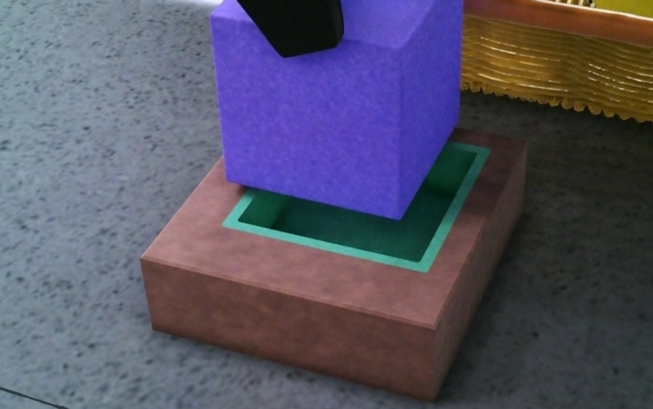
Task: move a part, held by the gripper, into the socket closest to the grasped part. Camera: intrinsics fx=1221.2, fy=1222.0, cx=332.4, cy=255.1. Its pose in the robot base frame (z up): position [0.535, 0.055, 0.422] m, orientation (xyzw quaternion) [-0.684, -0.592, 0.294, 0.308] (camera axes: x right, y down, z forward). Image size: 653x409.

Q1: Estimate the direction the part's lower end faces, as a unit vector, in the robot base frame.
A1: [0.00, -0.01, -1.00]
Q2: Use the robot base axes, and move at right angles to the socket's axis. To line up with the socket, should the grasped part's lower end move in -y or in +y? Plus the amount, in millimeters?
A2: +y, 3 mm
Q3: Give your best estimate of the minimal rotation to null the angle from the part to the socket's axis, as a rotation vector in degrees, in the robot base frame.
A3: [1, 0, 0]
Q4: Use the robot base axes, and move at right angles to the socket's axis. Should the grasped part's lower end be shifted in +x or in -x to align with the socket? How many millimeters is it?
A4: +x, 15 mm
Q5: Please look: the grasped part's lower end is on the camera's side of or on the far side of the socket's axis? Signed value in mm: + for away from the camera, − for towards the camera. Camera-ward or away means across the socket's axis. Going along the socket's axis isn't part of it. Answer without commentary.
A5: +15
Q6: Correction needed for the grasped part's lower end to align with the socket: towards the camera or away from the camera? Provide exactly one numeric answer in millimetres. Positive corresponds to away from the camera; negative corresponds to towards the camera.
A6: -15
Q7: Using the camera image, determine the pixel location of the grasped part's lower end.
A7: [345, 150]
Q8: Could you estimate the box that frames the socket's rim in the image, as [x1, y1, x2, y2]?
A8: [236, 120, 478, 263]
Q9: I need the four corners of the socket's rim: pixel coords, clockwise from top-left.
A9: [311, 120], [478, 152], [419, 263], [236, 221]
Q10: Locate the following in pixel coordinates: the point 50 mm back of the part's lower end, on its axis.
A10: [342, 13]
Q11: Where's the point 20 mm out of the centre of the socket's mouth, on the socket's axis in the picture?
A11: [359, 133]
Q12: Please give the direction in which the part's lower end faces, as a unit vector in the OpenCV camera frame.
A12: [0.03, 0.77, 0.63]
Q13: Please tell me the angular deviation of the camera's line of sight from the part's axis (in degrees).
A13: 55 degrees
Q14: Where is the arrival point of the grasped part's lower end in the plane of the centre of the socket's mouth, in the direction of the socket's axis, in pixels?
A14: [346, 159]
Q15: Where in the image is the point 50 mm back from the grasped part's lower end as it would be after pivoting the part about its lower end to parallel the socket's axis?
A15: [340, 13]
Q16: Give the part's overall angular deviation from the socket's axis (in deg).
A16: 1 degree
